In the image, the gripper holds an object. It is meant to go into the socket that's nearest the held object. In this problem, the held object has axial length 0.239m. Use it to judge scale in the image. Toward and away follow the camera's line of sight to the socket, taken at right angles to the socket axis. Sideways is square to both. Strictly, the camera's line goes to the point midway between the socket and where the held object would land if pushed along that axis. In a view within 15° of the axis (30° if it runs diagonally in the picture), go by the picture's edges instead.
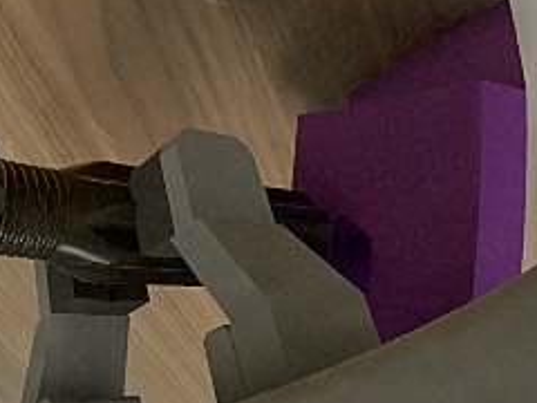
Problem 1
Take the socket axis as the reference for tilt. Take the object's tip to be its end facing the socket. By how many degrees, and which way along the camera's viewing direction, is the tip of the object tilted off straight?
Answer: 13° away from the camera
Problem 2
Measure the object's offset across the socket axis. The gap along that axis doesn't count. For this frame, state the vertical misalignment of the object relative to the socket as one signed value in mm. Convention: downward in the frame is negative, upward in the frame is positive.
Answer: +6.2 mm
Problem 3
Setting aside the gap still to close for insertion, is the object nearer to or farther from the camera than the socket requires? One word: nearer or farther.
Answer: farther
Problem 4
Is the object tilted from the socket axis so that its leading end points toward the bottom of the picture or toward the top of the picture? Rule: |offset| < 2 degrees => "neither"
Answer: neither
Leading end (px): [304, 238]
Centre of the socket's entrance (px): [338, 265]
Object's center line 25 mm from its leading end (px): [228, 234]
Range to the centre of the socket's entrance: 15.2 cm
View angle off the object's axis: 40 degrees
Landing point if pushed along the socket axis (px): [313, 239]
